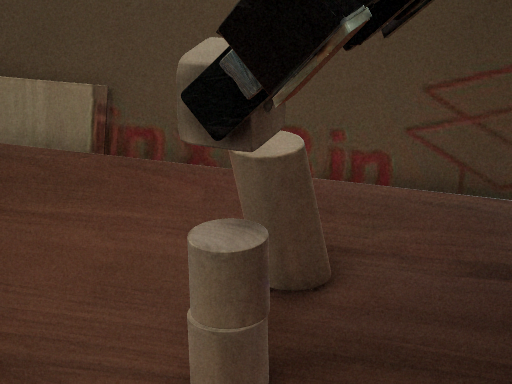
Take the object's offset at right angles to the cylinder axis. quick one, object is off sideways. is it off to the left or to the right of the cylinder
to the right
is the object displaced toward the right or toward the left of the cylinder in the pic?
toward the right
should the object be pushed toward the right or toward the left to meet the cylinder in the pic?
toward the left
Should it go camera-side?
Yes.
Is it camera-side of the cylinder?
No.
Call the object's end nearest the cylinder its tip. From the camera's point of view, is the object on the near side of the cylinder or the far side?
The far side.
